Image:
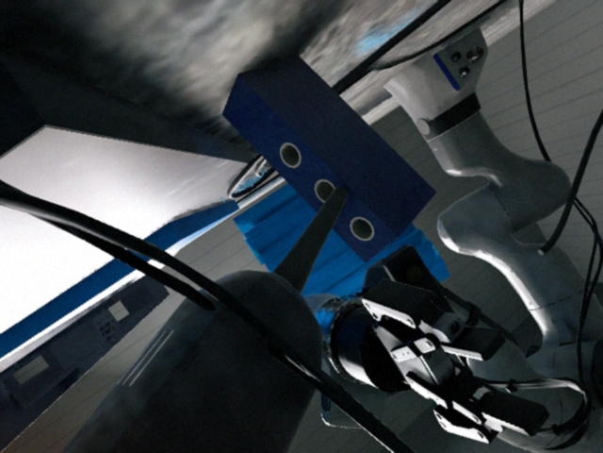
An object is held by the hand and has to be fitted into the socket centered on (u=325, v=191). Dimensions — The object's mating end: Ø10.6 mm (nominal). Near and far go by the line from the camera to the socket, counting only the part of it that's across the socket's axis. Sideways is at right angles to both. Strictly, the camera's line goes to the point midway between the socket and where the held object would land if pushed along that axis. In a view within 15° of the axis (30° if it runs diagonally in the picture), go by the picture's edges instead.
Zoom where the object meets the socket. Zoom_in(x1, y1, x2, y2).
zoom_in(280, 130, 390, 240)
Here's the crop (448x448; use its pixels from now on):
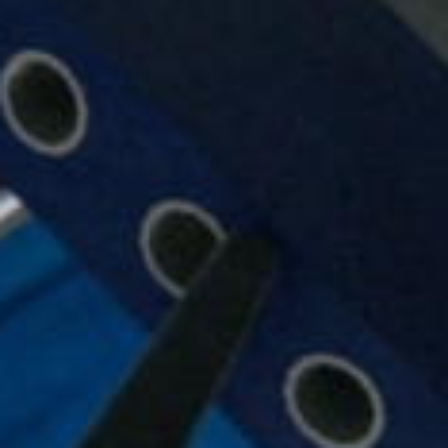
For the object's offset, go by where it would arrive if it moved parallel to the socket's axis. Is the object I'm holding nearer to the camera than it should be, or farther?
It's nearer than it should be.
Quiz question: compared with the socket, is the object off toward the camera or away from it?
Toward it
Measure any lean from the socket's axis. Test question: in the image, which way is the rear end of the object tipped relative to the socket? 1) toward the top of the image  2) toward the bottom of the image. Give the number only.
2
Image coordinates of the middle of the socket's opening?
(186, 251)
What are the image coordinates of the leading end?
(248, 256)
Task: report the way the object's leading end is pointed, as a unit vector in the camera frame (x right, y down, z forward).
[0.43, -0.66, 0.61]
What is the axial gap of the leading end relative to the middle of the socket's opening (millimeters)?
3.6
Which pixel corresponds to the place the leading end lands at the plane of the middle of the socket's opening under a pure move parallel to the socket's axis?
(264, 244)
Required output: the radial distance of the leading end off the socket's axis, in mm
11.7
